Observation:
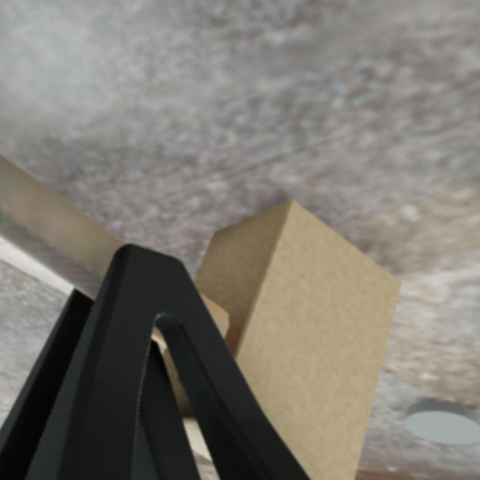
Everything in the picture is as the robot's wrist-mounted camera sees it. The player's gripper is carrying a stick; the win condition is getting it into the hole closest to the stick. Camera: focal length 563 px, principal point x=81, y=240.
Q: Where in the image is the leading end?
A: x=206, y=336

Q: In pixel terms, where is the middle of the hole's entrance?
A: x=200, y=355

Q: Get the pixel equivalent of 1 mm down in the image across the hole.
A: 4.4

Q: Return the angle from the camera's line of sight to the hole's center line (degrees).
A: 62°

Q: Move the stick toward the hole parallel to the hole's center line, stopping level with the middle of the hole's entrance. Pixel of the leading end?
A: x=224, y=348

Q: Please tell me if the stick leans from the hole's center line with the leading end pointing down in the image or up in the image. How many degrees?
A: 0°

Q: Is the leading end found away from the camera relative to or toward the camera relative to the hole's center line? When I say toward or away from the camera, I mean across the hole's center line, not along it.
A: toward

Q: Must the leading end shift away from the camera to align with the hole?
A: yes

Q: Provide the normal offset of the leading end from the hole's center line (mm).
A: 8.2 mm
